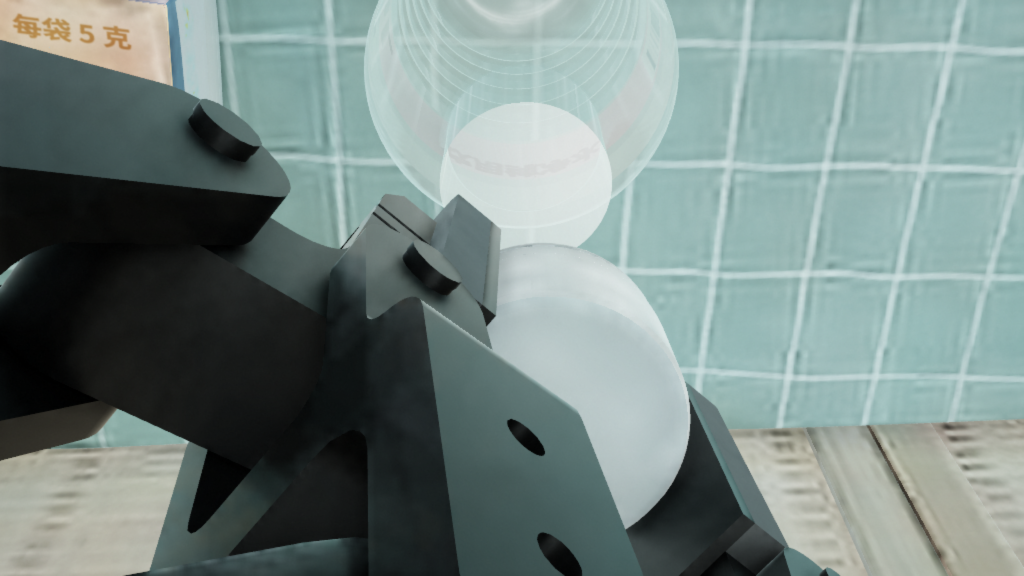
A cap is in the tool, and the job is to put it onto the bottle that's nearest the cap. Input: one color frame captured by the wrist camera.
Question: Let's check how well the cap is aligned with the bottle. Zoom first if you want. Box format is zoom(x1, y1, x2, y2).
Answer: zoom(270, 0, 800, 530)
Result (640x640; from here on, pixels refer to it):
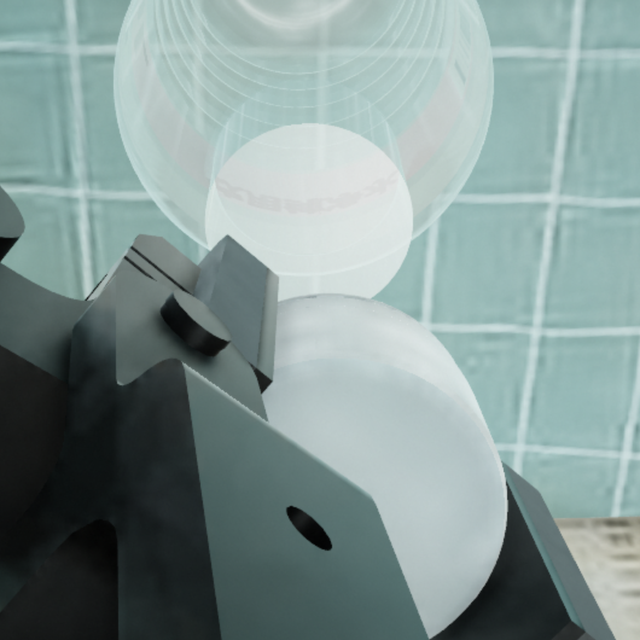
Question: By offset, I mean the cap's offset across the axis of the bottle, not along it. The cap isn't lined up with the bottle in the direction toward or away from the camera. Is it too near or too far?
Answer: Too far
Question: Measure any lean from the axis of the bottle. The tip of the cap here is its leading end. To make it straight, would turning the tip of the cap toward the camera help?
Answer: Yes
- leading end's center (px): [327, 433]
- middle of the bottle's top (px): [308, 224]
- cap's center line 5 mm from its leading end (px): [329, 451]
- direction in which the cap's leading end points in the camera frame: [-0.01, -0.30, 0.96]
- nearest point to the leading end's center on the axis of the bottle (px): [313, 340]
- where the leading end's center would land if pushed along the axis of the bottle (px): [320, 304]
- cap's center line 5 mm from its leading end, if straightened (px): [328, 459]
